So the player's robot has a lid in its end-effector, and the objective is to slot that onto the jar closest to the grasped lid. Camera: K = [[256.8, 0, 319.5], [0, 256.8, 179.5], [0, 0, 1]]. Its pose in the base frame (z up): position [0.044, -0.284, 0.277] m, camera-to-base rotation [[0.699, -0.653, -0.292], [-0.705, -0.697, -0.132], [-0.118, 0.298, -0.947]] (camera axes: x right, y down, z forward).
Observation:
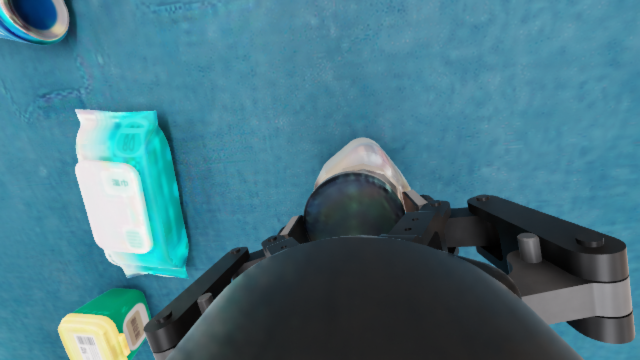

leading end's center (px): x=354, y=218
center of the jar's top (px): x=362, y=205
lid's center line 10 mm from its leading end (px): x=354, y=223
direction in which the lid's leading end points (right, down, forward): [0.12, -0.19, 0.97]
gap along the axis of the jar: 20.4 mm
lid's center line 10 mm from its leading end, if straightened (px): x=354, y=224
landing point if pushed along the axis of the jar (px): x=353, y=206
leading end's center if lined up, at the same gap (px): x=363, y=217
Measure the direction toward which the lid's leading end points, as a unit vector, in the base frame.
[-0.08, -0.07, -0.99]
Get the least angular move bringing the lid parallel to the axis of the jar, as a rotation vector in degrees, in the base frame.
[4, -4, 0]
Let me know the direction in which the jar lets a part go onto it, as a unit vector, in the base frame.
[0.00, 0.00, -1.00]
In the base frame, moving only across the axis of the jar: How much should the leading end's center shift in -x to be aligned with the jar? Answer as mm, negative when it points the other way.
-5.2
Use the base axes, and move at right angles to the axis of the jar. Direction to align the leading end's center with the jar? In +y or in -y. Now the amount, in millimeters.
-y, 4.0 mm
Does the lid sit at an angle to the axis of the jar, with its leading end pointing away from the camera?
yes
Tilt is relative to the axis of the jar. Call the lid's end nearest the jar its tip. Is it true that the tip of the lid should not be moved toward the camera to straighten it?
No
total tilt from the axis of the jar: 6°
